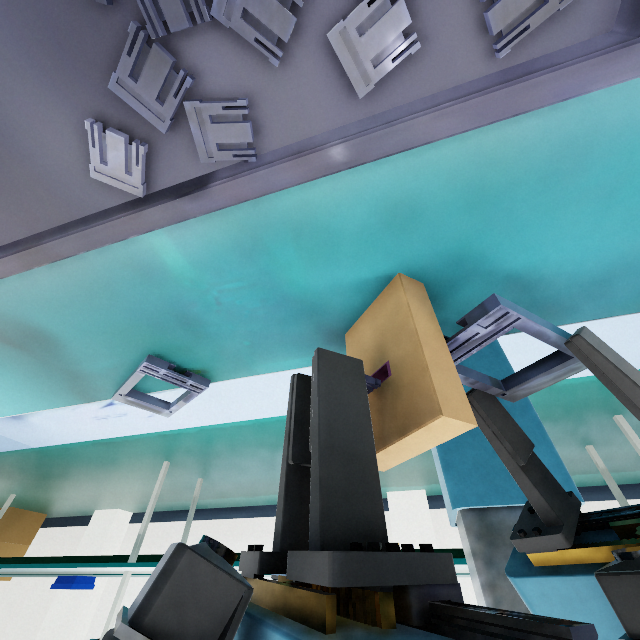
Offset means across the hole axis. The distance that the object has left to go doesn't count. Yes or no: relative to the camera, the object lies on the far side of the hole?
No
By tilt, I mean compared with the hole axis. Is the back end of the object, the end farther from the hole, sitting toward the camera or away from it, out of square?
Away from it
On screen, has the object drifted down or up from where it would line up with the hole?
Down
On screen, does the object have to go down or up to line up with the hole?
Up
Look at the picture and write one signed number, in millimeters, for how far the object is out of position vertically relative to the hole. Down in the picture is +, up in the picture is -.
+5 mm
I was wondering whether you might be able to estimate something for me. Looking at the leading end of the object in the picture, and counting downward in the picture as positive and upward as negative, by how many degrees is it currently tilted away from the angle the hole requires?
+6.3°
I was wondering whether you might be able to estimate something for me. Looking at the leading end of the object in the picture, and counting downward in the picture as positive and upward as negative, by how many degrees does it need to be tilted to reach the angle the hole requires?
-6.3°
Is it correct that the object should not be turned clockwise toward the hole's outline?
Yes
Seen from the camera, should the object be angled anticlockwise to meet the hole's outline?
Yes
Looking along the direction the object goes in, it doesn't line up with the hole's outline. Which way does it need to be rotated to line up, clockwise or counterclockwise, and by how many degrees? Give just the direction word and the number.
counterclockwise 6.7
